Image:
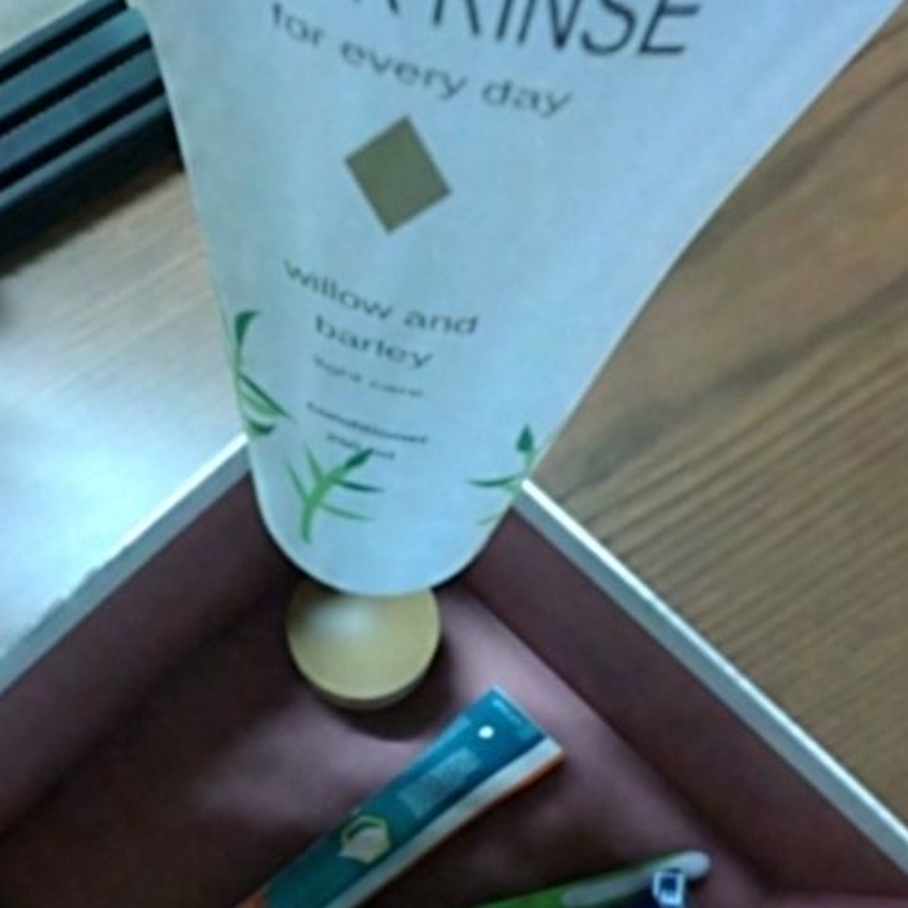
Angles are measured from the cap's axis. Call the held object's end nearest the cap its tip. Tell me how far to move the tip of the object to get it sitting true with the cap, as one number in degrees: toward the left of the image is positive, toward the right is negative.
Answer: -4°

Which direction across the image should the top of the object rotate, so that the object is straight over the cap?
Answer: Left

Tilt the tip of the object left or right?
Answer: Right

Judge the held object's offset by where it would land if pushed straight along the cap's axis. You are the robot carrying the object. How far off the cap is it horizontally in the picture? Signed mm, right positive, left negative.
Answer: +4.9 mm

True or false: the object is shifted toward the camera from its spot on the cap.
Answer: False

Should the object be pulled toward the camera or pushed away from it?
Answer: pulled

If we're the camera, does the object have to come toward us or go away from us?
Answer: toward us

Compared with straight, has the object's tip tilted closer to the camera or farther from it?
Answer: Closer to the camera.

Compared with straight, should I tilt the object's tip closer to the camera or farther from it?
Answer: Farther from the camera.
